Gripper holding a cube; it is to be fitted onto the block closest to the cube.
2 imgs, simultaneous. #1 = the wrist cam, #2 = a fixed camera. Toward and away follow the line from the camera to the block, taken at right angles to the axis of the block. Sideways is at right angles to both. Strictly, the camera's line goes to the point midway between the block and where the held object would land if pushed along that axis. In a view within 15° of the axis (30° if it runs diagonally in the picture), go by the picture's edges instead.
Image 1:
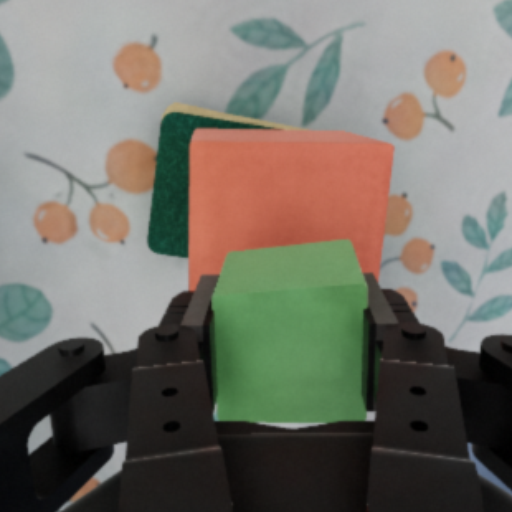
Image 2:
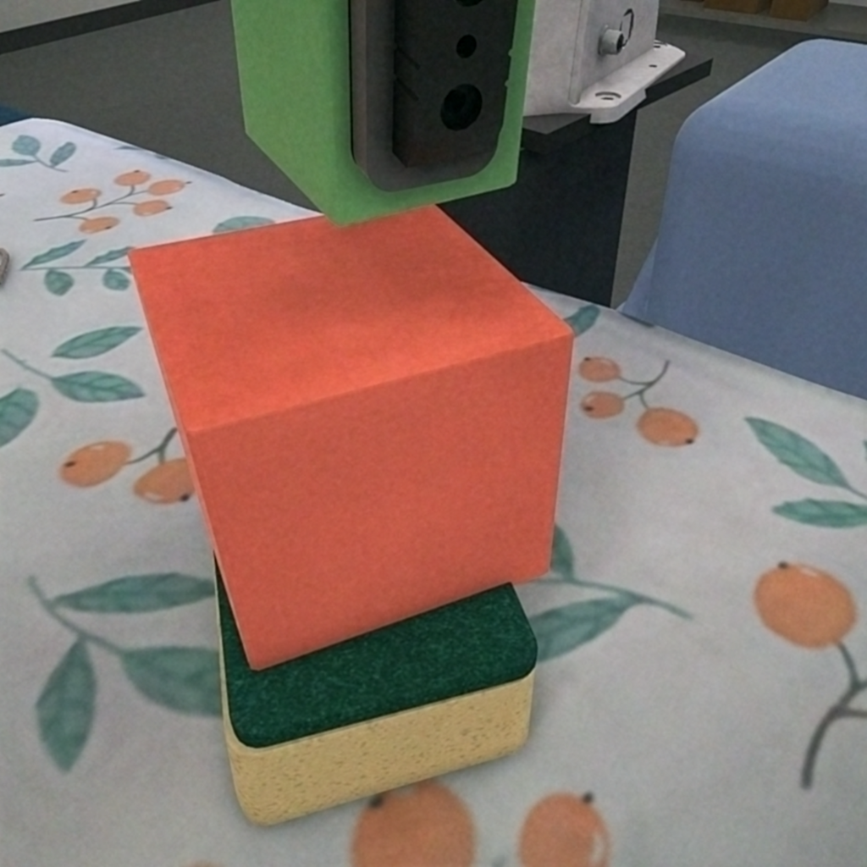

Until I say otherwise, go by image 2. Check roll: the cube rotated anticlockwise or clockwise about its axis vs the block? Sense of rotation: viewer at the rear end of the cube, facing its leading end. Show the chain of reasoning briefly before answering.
Across its leading end, its midline runs from (277, 181) to (469, 139)
Matched to the block, that would run from (275, 178) to (472, 142)
So it's rolled about 3° anticlockwise
=> Anticlockwise

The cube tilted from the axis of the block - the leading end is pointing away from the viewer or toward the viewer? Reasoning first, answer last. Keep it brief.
If it were straight, the cube would be seen about 69° from end-on
It's seen about 62° from end-on
Its rear end leans 69 - 62 = 7° toward the viewer, so its leading end points away from the viewer
=> Away

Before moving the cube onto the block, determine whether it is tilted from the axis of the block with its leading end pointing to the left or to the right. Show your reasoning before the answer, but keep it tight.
Leading end at (377, 159)
10 mm back along its center line: (376, 105)
If it were straight, that would be at (374, 102)
The difference has a component of 1.5 px to the right
At about 5.8 px/mm, that's 1.5 / 5.8 = 0.3 mm
Its rear end leans asin(0.3 / 10) = 2° that way, so its leading end points to the left
=> Left

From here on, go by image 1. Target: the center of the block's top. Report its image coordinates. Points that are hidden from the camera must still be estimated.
(289, 244)

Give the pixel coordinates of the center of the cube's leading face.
(289, 298)

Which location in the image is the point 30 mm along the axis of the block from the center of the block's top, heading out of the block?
(303, 271)

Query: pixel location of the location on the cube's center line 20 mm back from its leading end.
(290, 324)

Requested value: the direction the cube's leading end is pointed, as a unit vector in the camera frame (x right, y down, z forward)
[0.02, -0.23, 0.97]

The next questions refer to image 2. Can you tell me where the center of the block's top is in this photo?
(331, 286)

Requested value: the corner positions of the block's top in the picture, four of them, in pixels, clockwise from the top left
(125, 249), (429, 190), (578, 331), (179, 436)

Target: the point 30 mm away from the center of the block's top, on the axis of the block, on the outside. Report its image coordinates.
(314, 135)

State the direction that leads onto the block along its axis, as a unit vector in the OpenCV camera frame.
[0.02, 0.77, 0.64]

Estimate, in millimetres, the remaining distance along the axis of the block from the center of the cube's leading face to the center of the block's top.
25.0 mm

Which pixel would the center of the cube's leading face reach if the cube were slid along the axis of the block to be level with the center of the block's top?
(385, 282)

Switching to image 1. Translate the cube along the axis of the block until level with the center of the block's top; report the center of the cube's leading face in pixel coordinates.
(279, 272)

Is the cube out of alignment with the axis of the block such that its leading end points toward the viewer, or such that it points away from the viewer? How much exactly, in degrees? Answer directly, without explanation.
Away, 4°

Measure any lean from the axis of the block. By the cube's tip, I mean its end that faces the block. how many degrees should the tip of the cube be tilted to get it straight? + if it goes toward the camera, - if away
+4°
